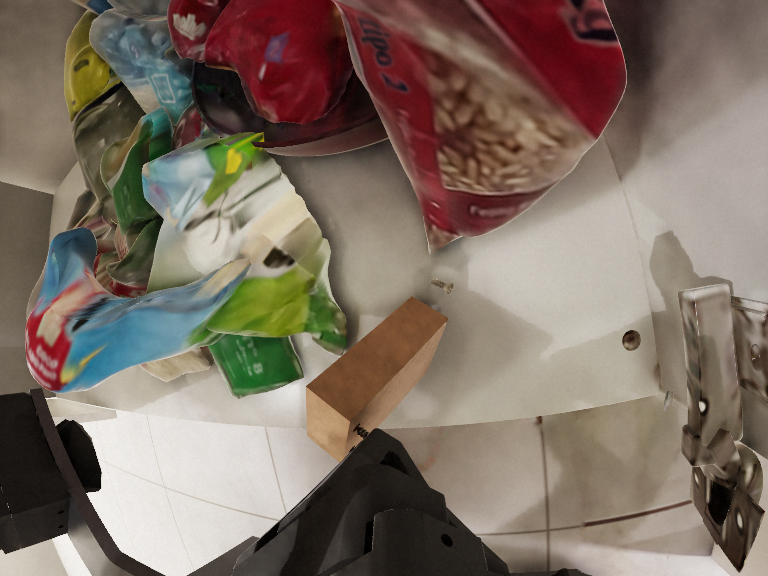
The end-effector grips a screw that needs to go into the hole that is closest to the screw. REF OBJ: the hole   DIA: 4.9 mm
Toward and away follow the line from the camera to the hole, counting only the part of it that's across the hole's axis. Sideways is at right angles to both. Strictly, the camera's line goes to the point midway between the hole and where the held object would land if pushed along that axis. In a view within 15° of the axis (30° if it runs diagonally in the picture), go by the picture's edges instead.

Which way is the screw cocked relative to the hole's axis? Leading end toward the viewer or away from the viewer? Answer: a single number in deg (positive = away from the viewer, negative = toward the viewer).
+0.1
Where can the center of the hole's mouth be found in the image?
(356, 427)
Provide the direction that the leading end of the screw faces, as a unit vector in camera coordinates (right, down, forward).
[-0.78, -0.50, 0.38]
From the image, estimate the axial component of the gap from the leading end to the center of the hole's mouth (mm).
0.9 mm
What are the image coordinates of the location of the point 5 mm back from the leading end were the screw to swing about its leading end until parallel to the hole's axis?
(366, 435)
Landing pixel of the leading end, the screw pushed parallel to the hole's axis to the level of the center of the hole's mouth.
(355, 427)
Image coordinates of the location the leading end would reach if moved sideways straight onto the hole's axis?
(358, 428)
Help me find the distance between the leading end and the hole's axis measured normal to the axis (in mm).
1.7 mm
